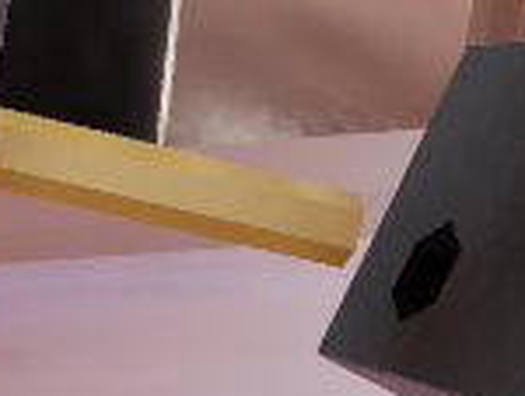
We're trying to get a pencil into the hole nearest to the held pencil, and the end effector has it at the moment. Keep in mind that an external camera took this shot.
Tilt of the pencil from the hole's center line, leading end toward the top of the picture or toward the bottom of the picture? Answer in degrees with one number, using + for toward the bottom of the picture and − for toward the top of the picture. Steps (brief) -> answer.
Leading end at [351, 230]
30 mm back along its center line: [0, 148]
If it were straight, that would be at [40, 60]
The difference has a component of 97.0 px toward the bottom of the picture
At about 12.61 px/mm, that's 97.0 / 12.61 = 7.7 mm
Its tail end leans asin(7.7 / 30) = 15° that way, so its leading end points toward the top of the picture
So: -15

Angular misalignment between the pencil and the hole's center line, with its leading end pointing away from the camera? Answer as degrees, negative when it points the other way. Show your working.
If it were straight, the pencil would be seen about 68° from end-on
It's seen about 75° from end-on
Its tail end leans 75 - 68 = 7° further from the camera, so its leading end points nearer to the camera
So: -7

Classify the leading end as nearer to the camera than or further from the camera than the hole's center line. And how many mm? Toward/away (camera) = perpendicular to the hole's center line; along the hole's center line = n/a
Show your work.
Leading end at [351, 230], hole at [425, 271]
Gap along the axis ≈ 7.4 mm
Pushed straight in, it lands at [423, 270]
Its miss has a component of 2.3 px further from the camera
Scale that way ≈ 5.01 px/mm
Offset = 2.3 / 5.01 = 0.5 mm
So: 0.5 mm further
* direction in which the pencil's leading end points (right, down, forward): [0.97, 0.21, 0.14]
